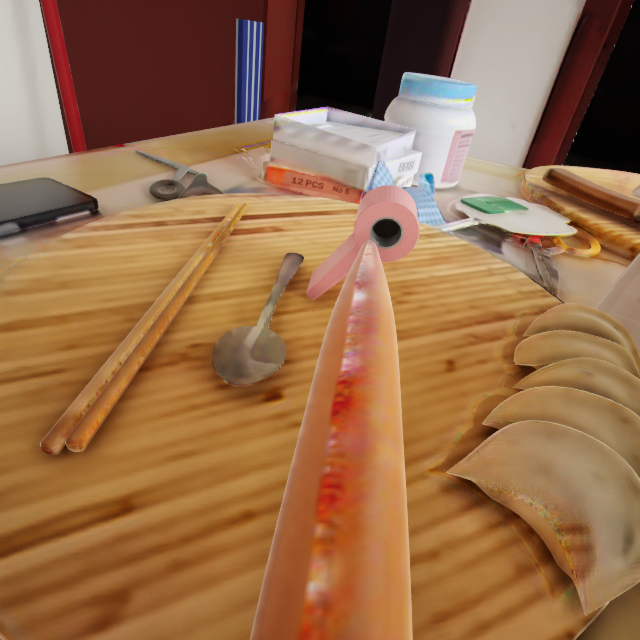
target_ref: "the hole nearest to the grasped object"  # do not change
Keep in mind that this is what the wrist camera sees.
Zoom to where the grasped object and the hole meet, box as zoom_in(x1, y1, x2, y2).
zoom_in(330, 190, 440, 300)
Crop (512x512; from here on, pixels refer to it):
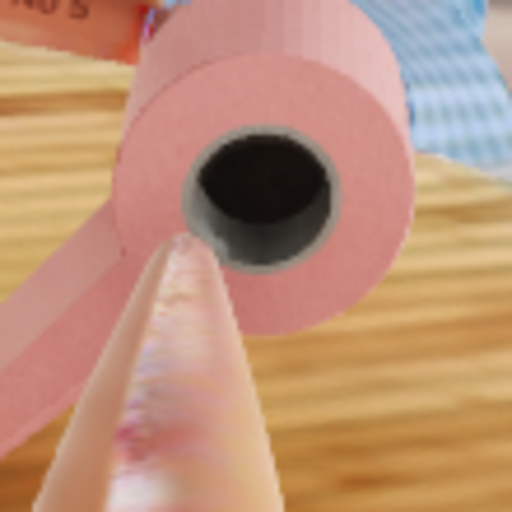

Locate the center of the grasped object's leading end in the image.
(185, 253)

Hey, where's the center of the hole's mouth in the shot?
(261, 200)

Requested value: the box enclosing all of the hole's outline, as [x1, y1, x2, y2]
[191, 133, 331, 265]

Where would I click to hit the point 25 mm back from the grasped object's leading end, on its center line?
(174, 353)

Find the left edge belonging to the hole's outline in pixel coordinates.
(191, 197)

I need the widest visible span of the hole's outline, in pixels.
140 px

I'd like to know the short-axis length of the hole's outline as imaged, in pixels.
130 px

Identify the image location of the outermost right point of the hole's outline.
(331, 203)

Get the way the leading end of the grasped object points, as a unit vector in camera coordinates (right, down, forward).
[0.14, -0.54, 0.83]

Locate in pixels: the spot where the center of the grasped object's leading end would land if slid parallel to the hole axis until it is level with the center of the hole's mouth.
(189, 218)

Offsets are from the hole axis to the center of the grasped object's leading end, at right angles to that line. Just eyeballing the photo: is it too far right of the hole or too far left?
It's too far left.

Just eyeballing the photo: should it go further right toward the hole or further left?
It should go further right.

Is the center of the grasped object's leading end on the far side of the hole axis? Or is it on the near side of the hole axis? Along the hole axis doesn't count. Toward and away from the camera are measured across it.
Far side
